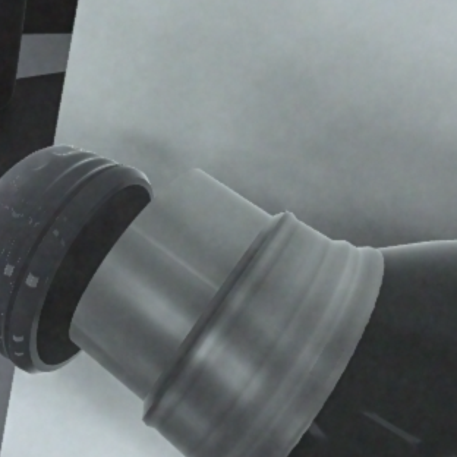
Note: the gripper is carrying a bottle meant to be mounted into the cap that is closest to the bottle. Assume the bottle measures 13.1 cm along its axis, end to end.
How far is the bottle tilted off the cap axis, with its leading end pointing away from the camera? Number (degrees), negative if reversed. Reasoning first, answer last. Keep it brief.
If it were straight, the bottle would be seen about 73° from end-on
It's seen about 77° from end-on
Its tail end leans 77 - 73 = 4° away from the camera, so its leading end points towards the camera
Answer: -4
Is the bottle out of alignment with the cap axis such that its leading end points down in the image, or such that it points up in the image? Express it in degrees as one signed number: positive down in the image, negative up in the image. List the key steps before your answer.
Leading end at (143, 254)
30 mm back along its center line: (301, 373)
If it were straight, that would be at (321, 340)
The difference has a component of 37.6 px down in the image
At about 6.98 px/mm, that's 37.6 / 6.98 = 5.4 mm
Its tail end leans asin(5.4 / 30) = 10° that way, so its leading end points up in the image
Answer: -10
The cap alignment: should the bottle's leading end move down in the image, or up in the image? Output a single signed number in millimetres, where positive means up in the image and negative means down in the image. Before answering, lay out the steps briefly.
Leading end at (143, 254), cap at (103, 272)
Gap along the axis ≈ 6.8 mm
Pushed straight in, it lands at (108, 238)
Its miss has a component of 33.6 px up in the image
Scale that way ≈ 5.9 px/mm
Offset = 33.6 / 5.9 = 5.7 mm
Answer: -5.7
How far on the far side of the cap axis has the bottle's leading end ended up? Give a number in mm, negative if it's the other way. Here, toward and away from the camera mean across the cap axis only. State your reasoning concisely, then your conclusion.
Leading end at (143, 254), cap at (103, 272)
Gap along the axis ≈ 6.8 mm
Pushed straight in, it lands at (108, 238)
Its miss has a component of 11.4 px towards the camera
Scale that way ≈ 2.08 px/mm
Offset = 11.4 / 2.08 = 5.5 mm
Answer: -5.5
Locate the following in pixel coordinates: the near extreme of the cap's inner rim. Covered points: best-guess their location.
(62, 257)
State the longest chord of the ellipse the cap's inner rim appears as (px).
203
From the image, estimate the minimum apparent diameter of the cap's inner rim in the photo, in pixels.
69
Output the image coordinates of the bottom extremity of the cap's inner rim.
(55, 365)
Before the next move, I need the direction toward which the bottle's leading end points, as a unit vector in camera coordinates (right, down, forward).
[-0.80, -0.55, 0.22]
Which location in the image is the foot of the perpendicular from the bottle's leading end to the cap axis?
(136, 289)
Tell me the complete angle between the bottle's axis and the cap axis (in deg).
11
